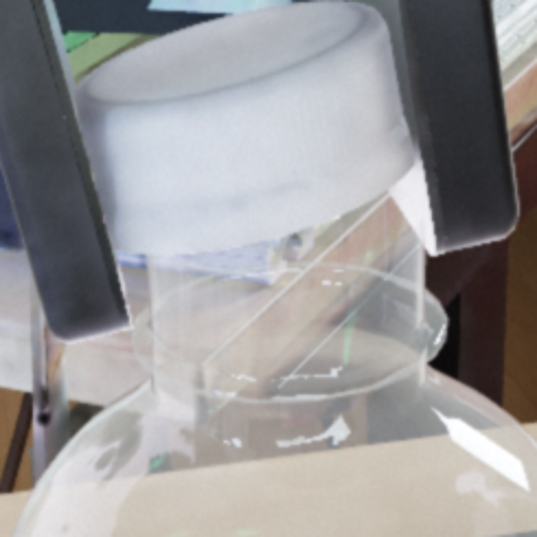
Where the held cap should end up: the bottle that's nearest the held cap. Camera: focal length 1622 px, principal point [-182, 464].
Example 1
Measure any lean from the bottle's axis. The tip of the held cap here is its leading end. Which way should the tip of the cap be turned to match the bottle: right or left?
Left
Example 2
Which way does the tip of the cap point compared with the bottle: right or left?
Right
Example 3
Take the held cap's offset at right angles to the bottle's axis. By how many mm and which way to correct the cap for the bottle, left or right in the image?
2.7 mm right
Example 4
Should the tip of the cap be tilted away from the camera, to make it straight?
Yes
